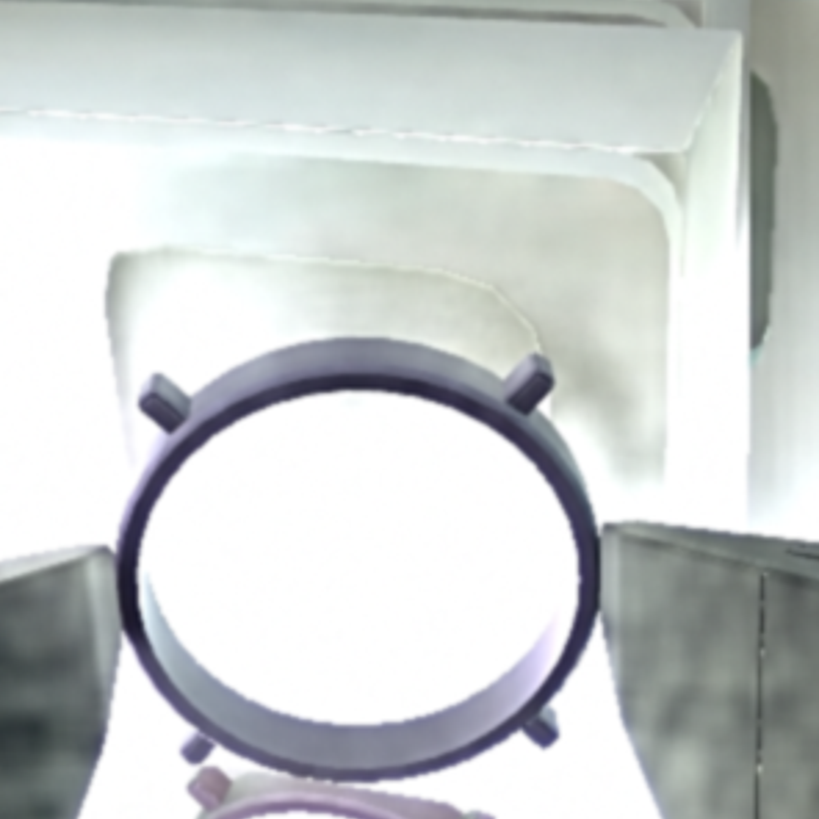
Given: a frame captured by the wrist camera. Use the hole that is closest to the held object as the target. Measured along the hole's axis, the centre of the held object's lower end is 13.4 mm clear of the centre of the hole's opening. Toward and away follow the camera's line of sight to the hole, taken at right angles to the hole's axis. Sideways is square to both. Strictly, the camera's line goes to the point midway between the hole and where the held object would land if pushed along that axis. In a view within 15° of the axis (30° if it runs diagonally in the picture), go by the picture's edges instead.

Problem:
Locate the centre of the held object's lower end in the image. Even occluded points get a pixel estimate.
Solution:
(357, 548)
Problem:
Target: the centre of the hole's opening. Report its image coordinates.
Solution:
(316, 479)
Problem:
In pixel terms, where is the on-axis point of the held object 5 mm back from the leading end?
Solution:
(357, 575)
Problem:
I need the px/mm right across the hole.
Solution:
9.5
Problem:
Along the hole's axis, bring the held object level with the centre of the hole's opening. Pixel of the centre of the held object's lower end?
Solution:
(396, 475)
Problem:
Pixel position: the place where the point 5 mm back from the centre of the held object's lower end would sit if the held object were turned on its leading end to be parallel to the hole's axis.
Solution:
(342, 578)
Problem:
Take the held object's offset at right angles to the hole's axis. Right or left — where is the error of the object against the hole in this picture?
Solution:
Right
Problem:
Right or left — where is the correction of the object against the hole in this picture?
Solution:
Left
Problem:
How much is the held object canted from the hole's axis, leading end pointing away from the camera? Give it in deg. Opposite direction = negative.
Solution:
13
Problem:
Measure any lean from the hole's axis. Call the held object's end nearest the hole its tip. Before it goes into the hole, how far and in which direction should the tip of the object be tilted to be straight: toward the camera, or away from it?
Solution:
13° toward the camera
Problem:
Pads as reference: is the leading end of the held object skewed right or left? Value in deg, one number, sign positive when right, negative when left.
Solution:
0
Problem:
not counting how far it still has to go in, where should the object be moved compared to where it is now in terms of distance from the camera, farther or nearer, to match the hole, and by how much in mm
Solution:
farther, 5.6 mm
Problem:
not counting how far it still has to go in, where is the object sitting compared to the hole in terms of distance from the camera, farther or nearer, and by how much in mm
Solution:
nearer, 5.6 mm
